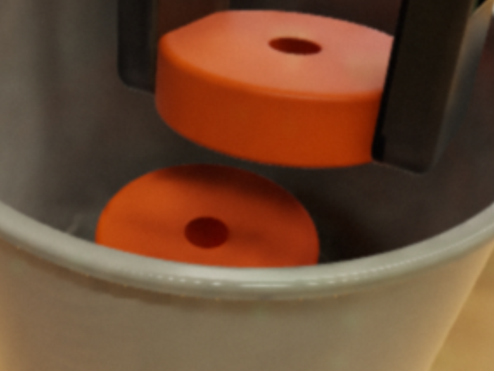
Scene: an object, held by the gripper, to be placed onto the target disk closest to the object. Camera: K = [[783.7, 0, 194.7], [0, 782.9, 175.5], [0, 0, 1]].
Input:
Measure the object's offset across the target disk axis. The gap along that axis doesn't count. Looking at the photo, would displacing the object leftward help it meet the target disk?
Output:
Yes
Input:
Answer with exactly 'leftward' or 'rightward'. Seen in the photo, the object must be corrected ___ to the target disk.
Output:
leftward
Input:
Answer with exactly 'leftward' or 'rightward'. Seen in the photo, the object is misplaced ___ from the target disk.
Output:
rightward
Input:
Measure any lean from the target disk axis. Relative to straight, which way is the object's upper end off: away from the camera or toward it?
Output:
Its upper end is off away from the camera.
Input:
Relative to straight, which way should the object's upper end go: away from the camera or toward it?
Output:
Its upper end should go toward the camera.
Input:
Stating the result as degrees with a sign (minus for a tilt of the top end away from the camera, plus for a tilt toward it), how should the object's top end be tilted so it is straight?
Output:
+13°
